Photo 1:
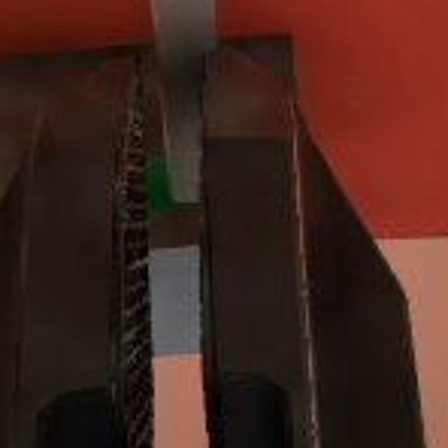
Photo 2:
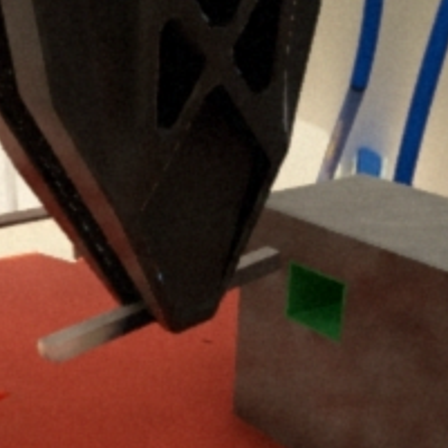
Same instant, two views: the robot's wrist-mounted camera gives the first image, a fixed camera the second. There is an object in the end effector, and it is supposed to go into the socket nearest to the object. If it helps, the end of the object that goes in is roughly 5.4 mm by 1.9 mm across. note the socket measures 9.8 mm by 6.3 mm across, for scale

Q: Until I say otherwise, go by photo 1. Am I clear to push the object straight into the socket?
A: Not yet. Swing the object's tail end 9 degrees to the near side, pivoting on its leading end. Turn it 13 degrees clockwise, as seen from its tail end. Move the object 3.9 mm left and 4.8 mm to the far side. Then slide it straight in.
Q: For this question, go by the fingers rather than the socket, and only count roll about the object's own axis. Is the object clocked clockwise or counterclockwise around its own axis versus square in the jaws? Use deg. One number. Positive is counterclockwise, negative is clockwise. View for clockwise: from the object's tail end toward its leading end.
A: 14
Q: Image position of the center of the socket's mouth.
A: (159, 183)
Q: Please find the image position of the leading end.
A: (199, 201)
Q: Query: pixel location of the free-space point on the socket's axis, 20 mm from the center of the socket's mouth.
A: (145, 53)
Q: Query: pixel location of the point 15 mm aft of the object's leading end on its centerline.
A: (192, 86)
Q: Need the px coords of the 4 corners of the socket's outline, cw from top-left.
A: (111, 164), (204, 156), (208, 203), (113, 211)
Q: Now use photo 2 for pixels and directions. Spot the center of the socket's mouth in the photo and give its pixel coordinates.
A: (314, 300)
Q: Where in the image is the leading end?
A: (279, 254)
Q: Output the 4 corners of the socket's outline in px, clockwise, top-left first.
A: (291, 263), (344, 284), (338, 339), (287, 315)
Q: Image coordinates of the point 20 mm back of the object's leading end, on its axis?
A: (131, 316)
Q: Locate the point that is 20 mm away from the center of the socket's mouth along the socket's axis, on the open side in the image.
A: (167, 336)
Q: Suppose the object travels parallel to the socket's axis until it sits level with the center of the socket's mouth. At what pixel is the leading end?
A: (296, 251)
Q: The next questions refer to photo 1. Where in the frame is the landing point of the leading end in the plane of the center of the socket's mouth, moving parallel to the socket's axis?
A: (201, 216)
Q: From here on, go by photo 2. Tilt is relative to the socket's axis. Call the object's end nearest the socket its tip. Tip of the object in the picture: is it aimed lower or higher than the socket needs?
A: higher
